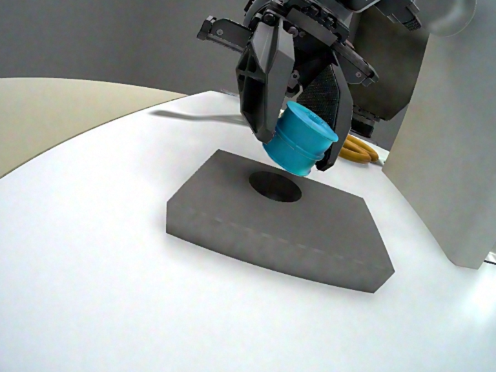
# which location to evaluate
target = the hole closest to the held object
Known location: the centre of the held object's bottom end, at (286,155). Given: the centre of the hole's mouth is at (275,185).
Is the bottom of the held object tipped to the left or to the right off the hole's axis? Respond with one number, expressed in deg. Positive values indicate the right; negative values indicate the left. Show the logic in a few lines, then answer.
Bottom at (286,155)
10 mm back along its center line: (303,133)
If it were straight, that would be at (296,129)
The difference has a component of 8.0 px to the right
At about 2.96 px/mm, that's 8.0 / 2.96 = 2.7 mm
Its upper end leans asin(2.7 / 10) = 16° that way, so its bottom points to the left
Answer: -16

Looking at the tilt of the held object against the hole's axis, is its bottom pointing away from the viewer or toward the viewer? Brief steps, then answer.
If it were straight, the held object would be seen about 71° from end-on
It's seen about 66° from end-on
Its upper end leans 71 - 66 = 5° toward the viewer, so its bottom points away from the viewer
Answer: away
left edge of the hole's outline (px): (249,175)
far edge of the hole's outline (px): (279,174)
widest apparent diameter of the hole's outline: 56 px
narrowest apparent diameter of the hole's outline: 26 px
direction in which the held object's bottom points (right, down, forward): [-0.47, 0.66, 0.59]

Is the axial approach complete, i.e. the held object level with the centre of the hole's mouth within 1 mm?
no
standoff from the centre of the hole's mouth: 12.8 mm
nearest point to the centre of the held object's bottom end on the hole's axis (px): (286,155)
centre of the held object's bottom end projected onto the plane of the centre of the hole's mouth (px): (275,185)
